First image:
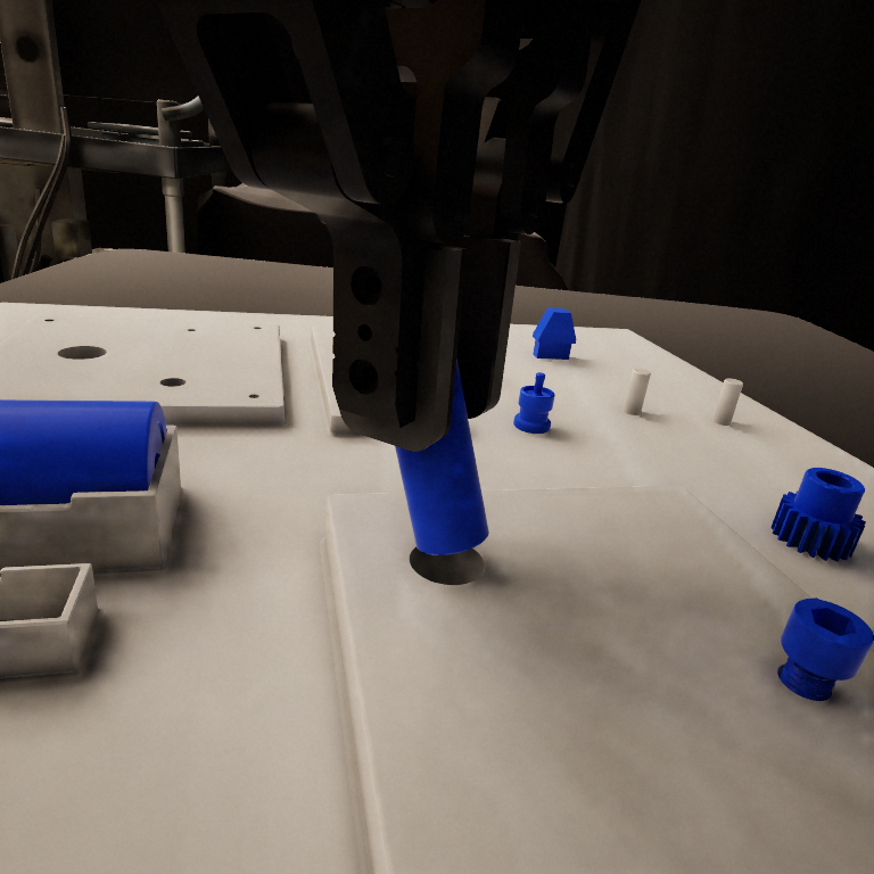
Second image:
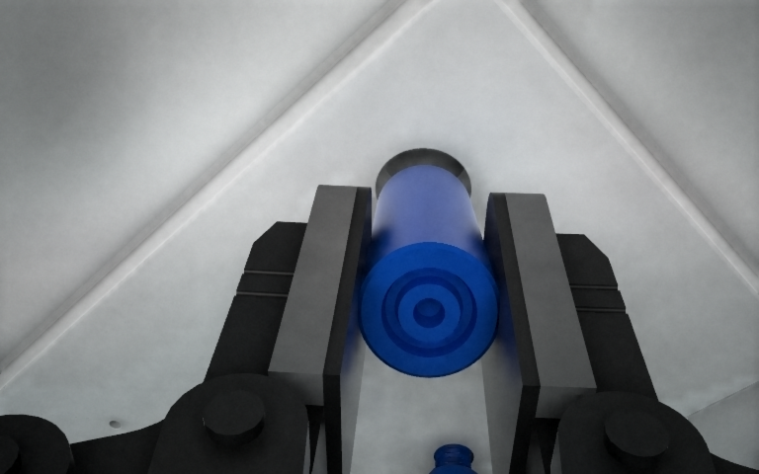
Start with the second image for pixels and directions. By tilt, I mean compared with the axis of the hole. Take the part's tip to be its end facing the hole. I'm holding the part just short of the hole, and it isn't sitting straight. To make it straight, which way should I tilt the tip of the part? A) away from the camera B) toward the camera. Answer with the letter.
B
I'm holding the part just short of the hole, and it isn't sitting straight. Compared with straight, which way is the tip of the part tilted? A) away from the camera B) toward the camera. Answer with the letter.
A
